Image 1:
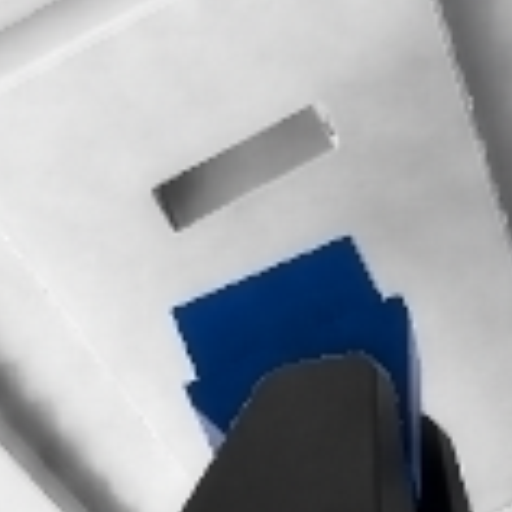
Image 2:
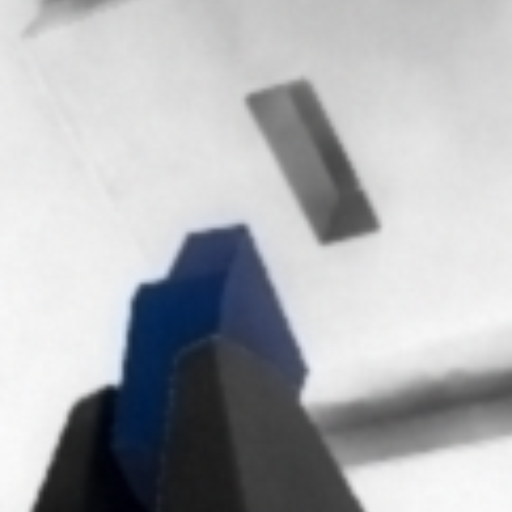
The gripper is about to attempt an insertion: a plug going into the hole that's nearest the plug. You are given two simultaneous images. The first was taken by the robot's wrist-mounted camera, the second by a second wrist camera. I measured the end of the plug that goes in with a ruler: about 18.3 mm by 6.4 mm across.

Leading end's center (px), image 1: (267, 291)
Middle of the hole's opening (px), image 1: (246, 168)
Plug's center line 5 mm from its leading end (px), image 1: (284, 330)
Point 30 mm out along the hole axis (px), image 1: (352, 381)
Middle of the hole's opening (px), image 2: (313, 163)
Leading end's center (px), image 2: (248, 304)
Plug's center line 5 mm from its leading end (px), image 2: (236, 335)
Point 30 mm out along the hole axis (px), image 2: (239, 335)
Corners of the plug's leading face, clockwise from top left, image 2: (185, 233), (246, 223), (309, 371), (250, 379)
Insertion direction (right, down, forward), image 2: [0.29, -0.53, 0.80]
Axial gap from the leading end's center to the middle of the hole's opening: 19.1 mm
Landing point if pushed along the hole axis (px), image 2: (294, 199)
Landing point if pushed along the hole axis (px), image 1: (204, 160)
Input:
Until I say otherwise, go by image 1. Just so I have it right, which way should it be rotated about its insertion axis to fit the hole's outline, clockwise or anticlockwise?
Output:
Anticlockwise
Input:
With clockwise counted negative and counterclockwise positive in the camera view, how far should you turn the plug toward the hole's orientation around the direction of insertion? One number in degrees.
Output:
+6°
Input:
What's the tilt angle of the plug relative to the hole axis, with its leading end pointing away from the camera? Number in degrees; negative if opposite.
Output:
-1
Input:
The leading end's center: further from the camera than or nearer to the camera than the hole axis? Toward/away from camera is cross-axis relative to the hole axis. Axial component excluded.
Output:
Nearer
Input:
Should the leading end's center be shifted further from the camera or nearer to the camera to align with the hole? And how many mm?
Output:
3.9 mm further
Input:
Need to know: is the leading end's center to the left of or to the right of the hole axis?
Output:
Left
